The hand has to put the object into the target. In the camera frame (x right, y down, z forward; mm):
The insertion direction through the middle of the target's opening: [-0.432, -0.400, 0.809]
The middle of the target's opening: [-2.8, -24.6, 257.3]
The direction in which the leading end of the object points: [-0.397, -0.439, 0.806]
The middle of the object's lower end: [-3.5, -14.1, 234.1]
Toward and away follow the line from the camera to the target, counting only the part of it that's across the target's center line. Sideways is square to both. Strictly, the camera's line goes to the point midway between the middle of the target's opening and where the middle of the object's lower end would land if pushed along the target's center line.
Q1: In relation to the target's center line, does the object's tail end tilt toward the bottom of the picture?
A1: Yes
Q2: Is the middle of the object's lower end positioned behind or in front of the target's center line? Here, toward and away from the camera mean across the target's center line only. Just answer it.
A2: In front
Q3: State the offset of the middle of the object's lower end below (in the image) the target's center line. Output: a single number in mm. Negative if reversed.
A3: 7.4
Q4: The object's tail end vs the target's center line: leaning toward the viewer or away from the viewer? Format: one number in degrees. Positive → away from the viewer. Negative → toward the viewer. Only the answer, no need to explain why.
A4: 0
